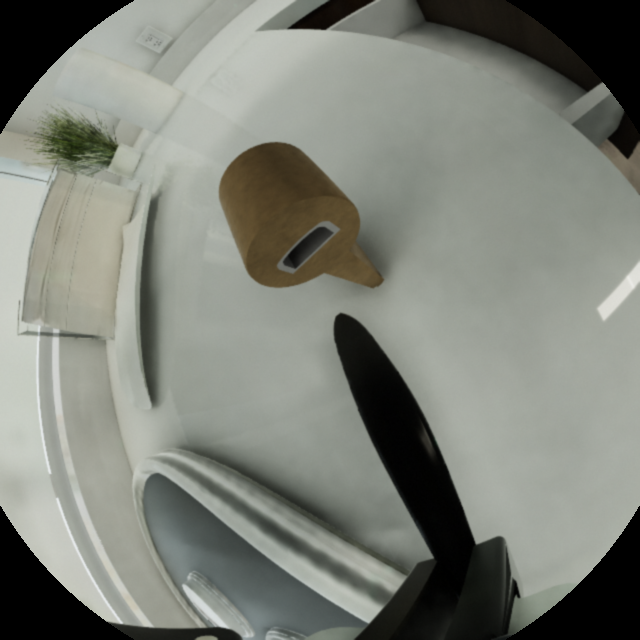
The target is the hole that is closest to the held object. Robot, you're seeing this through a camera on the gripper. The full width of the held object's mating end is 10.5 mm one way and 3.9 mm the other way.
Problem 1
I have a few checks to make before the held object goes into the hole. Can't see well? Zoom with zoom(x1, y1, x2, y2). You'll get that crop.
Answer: zoom(190, 160, 450, 420)
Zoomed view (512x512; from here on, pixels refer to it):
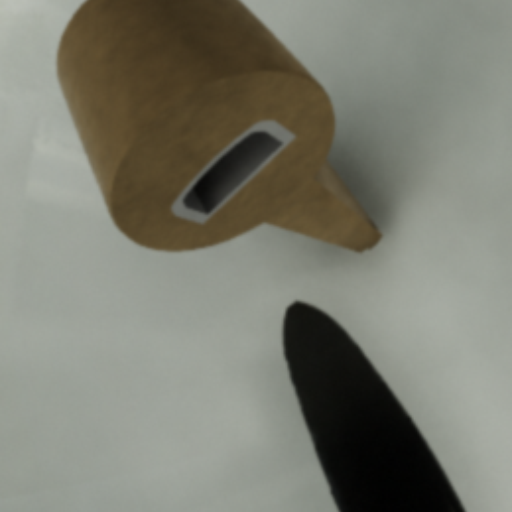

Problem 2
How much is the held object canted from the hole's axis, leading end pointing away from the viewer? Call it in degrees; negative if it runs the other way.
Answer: 2

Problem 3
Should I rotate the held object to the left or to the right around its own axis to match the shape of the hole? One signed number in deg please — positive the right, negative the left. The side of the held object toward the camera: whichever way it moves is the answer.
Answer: -17

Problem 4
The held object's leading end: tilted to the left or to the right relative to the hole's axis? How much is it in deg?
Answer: Right, 1 degree

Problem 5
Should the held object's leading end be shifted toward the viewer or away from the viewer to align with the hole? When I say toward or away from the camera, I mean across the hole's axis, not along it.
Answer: Toward

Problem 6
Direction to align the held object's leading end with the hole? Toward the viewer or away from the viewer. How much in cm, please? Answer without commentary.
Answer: Toward, 1.43 cm

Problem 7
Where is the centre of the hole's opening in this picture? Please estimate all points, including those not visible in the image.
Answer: (229, 172)

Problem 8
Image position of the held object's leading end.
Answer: (293, 305)

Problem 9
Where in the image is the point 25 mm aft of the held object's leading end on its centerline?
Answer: (390, 486)

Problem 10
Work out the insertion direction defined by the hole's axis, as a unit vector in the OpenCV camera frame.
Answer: [-0.45, -0.82, 0.36]

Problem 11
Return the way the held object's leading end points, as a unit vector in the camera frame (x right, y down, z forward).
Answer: [-0.42, -0.82, 0.38]

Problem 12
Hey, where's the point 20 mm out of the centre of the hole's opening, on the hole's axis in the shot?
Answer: (321, 324)

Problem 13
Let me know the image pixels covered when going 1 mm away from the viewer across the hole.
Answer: 5.4

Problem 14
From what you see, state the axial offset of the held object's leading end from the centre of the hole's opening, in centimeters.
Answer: 1.18 cm

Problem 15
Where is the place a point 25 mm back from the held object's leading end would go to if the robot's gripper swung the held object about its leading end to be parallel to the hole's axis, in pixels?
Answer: (394, 483)

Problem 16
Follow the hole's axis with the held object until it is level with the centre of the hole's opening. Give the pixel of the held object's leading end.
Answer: (251, 233)
